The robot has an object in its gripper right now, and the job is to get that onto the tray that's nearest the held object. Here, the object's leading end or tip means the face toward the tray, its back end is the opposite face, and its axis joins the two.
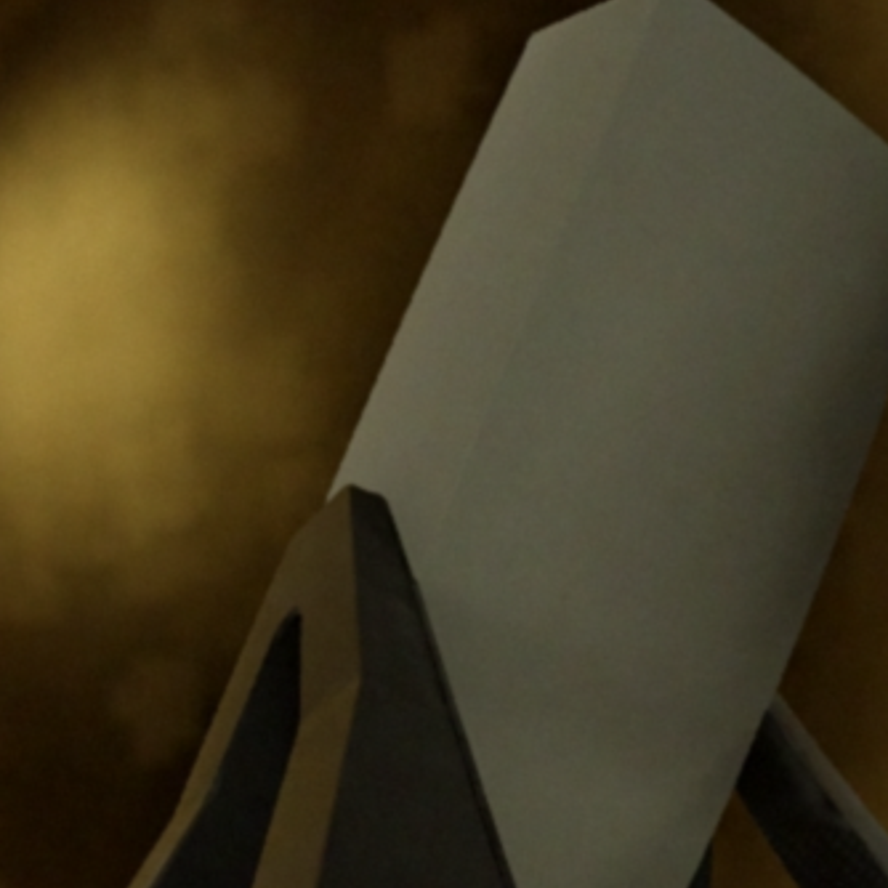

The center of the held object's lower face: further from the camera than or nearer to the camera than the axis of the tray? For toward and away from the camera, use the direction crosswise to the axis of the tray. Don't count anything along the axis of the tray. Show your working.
Leading end at [536, 460], tray at [491, 485]
Gap along the axis ≈ 16.1 mm
Pushed straight on, it lands at [491, 450]
Its miss has a component of 9.6 px nearer to the camera
Scale that way ≈ 6.27 px/mm
Offset = 9.6 / 6.27 = 1.5 mm
=> nearer
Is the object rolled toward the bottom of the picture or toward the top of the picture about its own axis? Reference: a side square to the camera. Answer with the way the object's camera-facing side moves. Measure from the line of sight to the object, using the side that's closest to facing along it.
up
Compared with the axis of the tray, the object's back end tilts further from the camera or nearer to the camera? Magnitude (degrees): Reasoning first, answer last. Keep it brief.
If it were straight, the object would be seen about 25° from end-on
It's seen about 31° from end-on
Its back end leans 31 - 25 = 6° further from the camera, so its leading end points nearer to the camera
=> further, 6°
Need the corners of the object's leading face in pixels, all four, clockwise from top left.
[539, 17], [798, 214], [532, 861], [197, 774]
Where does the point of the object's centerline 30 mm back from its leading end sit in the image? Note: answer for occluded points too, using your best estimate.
[675, 493]
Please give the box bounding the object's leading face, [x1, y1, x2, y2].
[197, 17, 798, 861]
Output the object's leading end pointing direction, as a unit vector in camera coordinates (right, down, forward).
[-0.49, -0.08, 0.87]
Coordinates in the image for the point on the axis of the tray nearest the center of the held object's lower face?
[536, 499]
